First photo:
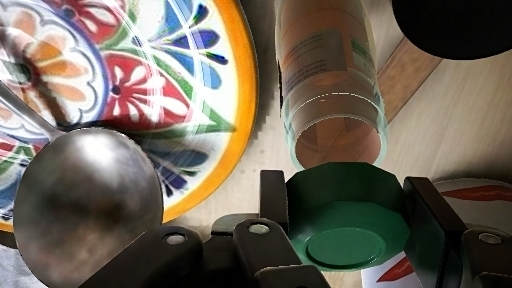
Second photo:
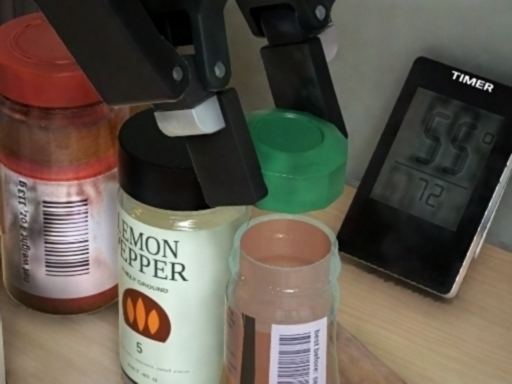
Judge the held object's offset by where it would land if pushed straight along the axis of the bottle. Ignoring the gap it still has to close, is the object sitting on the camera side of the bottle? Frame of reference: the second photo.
Yes
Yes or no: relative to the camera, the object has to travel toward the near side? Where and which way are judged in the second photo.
No
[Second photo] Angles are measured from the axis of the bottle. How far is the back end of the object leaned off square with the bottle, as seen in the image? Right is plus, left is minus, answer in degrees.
5°
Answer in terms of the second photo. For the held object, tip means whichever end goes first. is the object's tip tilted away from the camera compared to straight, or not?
yes
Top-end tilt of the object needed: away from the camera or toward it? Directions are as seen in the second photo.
The top end needs tilting 2° away from the camera.
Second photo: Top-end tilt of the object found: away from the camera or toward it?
The top end is tilted 2° toward the camera.
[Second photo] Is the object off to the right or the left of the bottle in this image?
The left
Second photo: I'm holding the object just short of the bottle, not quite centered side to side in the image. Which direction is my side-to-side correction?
Rightward.
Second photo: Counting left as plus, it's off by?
2.1 mm
